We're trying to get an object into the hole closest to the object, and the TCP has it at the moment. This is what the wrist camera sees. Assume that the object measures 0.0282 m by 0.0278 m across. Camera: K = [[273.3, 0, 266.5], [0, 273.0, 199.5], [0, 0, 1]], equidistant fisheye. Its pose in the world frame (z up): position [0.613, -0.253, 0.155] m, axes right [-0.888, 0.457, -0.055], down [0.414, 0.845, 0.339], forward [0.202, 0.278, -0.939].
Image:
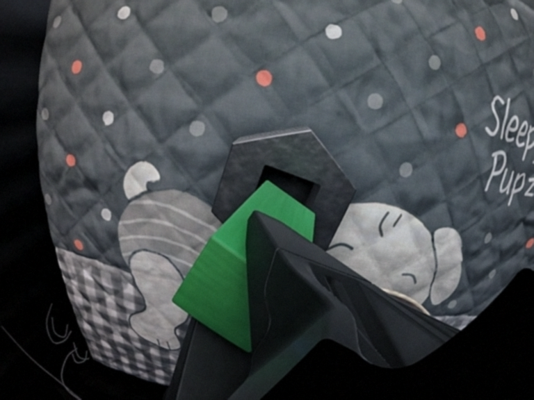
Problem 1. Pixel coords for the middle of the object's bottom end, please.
(275, 218)
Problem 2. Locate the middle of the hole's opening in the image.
(282, 201)
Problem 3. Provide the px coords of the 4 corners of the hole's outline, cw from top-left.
(264, 164), (321, 185), (299, 234), (245, 216)
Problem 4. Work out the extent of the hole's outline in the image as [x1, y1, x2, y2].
[245, 164, 321, 234]
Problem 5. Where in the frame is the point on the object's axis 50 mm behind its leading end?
(248, 270)
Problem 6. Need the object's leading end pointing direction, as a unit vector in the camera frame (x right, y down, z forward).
[0.20, -0.27, 0.94]
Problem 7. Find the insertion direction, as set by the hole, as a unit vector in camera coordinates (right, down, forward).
[0.06, -0.34, 0.94]
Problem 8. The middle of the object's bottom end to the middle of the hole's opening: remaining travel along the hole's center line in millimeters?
8.2 mm
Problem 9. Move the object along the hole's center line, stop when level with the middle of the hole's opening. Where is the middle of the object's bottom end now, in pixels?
(275, 212)
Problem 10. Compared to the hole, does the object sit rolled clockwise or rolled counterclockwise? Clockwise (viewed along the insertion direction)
Clockwise
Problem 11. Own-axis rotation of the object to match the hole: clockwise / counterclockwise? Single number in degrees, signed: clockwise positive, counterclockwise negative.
-14
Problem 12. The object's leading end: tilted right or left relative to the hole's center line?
Right
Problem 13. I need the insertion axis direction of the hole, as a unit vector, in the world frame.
[0.00, 0.00, -1.00]
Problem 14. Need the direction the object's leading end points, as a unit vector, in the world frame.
[-0.09, 0.13, -0.99]
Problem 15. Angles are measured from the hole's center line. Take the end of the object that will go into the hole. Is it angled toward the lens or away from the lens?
Away from the lens
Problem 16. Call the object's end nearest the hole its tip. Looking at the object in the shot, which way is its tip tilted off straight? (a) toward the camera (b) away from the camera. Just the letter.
b
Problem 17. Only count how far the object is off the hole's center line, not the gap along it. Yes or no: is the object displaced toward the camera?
No
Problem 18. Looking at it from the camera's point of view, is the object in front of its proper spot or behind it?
behind
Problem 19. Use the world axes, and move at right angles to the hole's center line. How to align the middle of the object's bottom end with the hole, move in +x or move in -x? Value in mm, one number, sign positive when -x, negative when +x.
+6.0
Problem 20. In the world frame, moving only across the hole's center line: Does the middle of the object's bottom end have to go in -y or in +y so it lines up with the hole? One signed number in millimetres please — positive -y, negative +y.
+3.9
